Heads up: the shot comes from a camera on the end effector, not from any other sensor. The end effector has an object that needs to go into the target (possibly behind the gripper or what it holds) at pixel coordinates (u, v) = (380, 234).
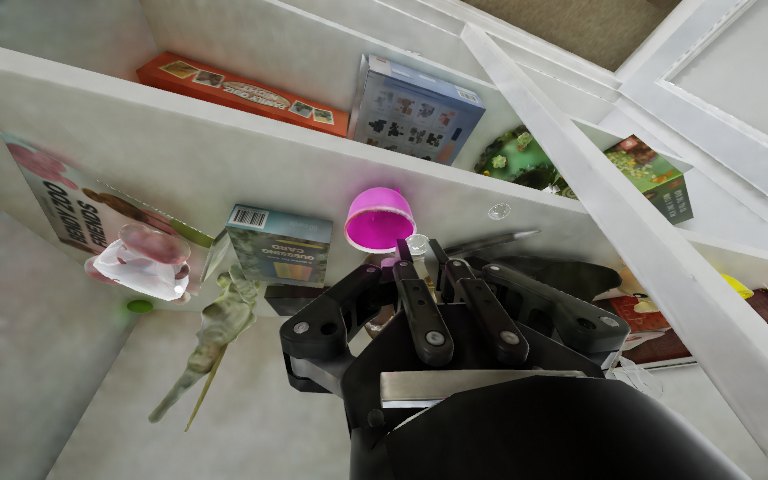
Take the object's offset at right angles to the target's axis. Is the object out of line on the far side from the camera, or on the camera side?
On the camera side, 7.3 mm.
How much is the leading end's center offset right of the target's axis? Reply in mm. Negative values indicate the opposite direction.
+26.8
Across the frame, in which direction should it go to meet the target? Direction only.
left
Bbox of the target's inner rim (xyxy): [346, 211, 414, 252]
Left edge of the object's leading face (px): (403, 242)
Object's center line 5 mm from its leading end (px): (416, 246)
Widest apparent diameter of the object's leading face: 25 px
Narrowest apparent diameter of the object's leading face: 17 px
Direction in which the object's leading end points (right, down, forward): [-0.03, -0.73, 0.68]
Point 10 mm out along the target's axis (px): (380, 244)
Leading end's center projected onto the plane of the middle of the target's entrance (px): (413, 226)
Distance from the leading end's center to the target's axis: 27.8 mm
